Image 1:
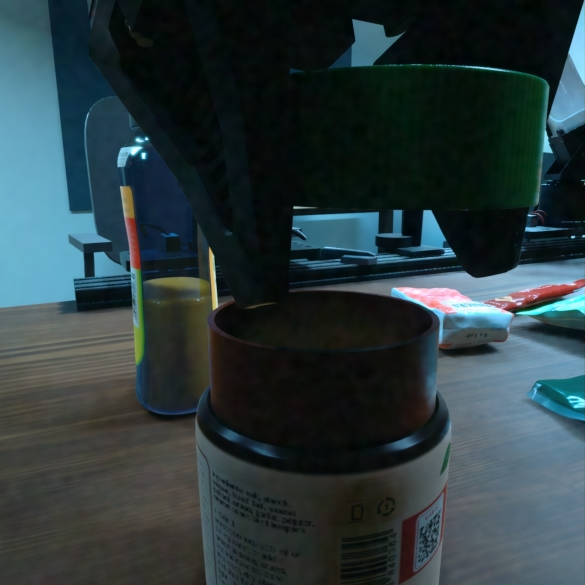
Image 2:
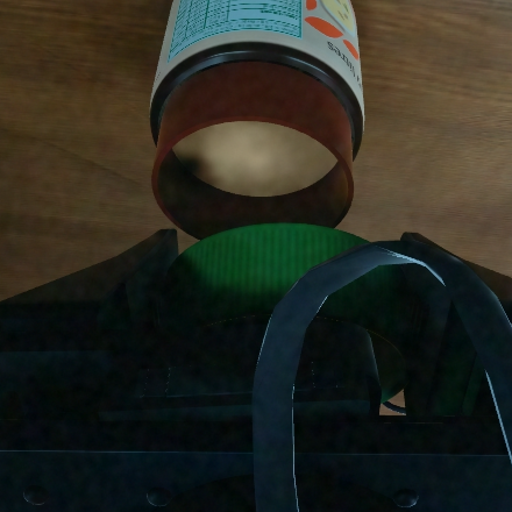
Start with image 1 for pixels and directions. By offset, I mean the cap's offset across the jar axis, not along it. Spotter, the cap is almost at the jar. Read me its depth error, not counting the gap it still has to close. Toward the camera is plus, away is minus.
+2.0 mm
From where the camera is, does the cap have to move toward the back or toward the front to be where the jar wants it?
back
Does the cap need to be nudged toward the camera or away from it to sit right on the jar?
Away from it
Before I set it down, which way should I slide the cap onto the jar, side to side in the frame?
Left
